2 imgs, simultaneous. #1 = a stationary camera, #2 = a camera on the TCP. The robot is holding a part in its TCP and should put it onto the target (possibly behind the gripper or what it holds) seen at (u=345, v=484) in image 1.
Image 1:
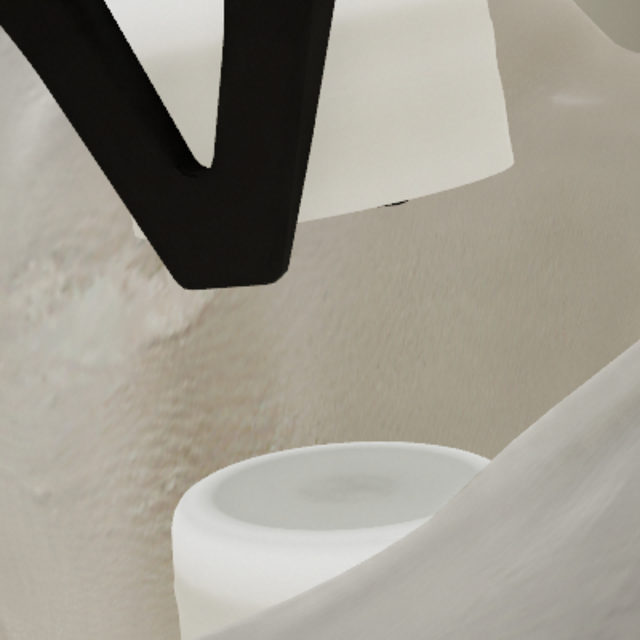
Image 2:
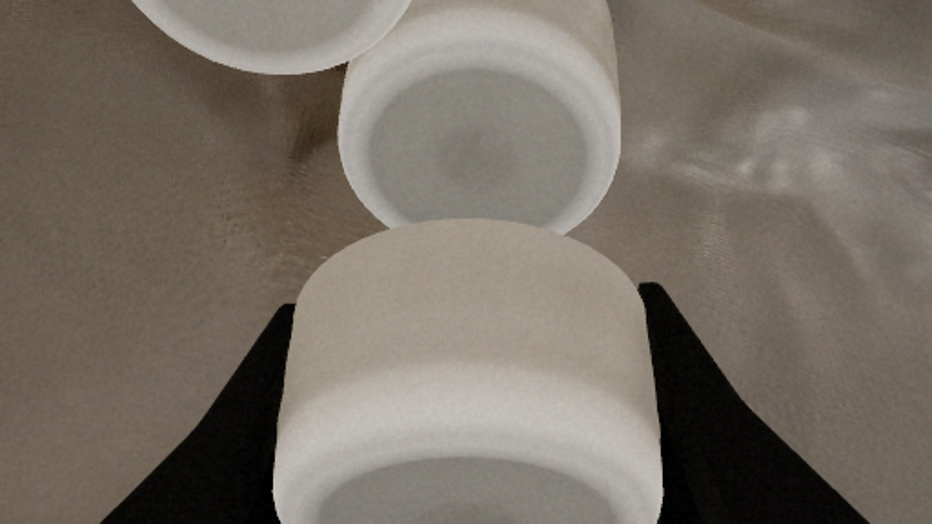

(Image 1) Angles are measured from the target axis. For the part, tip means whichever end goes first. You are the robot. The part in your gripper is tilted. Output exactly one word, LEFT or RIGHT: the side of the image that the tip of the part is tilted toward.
RIGHT
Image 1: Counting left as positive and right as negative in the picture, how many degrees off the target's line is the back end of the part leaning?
6.3°
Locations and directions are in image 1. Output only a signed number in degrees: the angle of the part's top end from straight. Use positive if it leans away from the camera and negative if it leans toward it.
1.5
